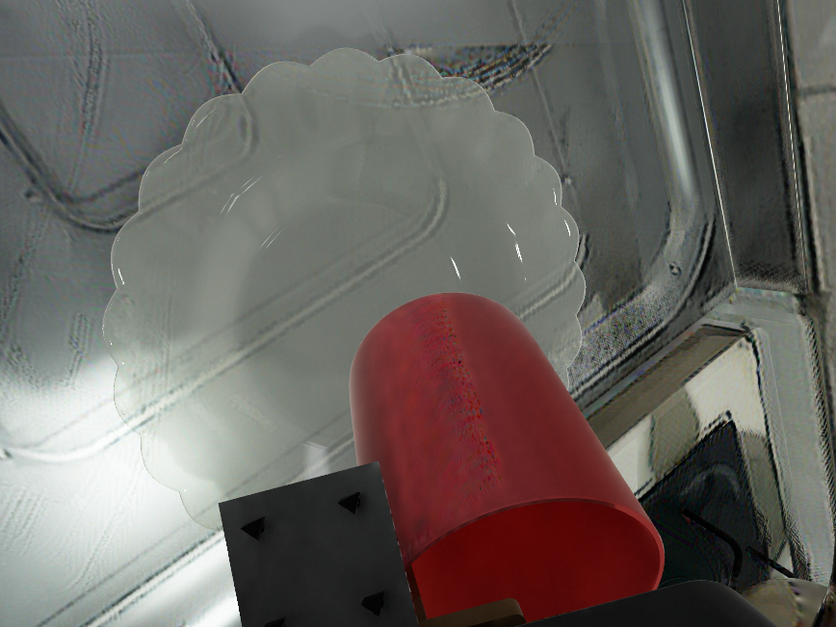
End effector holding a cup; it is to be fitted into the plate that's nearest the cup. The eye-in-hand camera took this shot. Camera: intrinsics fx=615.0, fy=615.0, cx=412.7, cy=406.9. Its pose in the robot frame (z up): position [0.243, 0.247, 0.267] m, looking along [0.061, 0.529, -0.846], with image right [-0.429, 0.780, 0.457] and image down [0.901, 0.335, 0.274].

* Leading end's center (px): [442, 374]
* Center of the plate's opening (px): [387, 337]
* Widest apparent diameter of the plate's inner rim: 482 px
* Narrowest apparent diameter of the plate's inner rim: 435 px
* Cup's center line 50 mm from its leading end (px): [473, 458]
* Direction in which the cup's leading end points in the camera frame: [-0.17, -0.60, 0.78]
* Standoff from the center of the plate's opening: 34.3 mm
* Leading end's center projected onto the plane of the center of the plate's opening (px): [404, 356]
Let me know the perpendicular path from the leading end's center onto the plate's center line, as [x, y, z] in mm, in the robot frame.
[-4.4, -11.4, 0.0]
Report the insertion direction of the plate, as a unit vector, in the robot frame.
[0.00, 0.00, -1.00]
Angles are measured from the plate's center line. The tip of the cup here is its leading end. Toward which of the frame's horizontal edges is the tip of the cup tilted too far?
Toward the top edge
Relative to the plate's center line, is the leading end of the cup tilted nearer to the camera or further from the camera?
Further
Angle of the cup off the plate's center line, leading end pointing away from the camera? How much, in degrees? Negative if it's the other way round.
6
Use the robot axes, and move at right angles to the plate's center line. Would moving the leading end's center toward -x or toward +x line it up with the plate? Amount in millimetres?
-x, 4.4 mm
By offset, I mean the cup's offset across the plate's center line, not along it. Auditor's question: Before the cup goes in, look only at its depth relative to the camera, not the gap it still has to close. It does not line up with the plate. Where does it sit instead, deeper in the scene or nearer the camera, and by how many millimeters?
Deeper in the scene, 11.2 mm
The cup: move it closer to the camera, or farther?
Closer
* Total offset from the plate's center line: 12.2 mm
